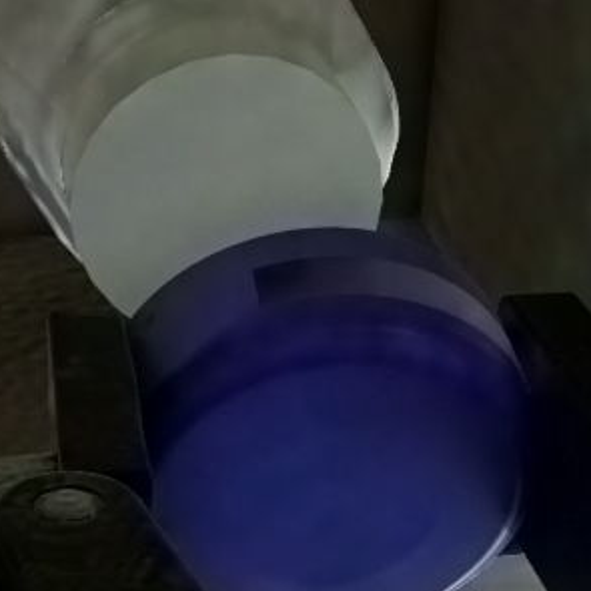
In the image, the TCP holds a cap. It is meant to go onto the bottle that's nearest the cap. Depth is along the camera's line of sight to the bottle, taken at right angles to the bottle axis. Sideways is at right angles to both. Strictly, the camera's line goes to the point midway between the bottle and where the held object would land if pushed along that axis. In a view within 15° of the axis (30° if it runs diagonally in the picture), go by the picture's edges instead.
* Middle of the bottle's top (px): [226, 205]
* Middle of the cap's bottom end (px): [300, 387]
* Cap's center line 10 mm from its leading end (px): [316, 452]
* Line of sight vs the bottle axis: 23°
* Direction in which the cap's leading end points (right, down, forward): [-0.01, -0.64, 0.77]
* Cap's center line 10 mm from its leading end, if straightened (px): [320, 436]
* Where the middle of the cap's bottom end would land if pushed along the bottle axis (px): [246, 250]
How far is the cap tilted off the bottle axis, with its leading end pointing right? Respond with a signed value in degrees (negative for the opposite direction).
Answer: 5
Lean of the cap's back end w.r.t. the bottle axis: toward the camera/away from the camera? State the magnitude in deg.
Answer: 10° away
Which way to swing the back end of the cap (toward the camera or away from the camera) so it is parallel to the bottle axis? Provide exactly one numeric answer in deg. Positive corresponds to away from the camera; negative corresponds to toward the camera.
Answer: -10
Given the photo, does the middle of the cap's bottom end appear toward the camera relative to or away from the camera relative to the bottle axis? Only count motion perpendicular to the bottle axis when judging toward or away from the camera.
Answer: Away
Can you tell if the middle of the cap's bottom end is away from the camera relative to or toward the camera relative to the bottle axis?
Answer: Away
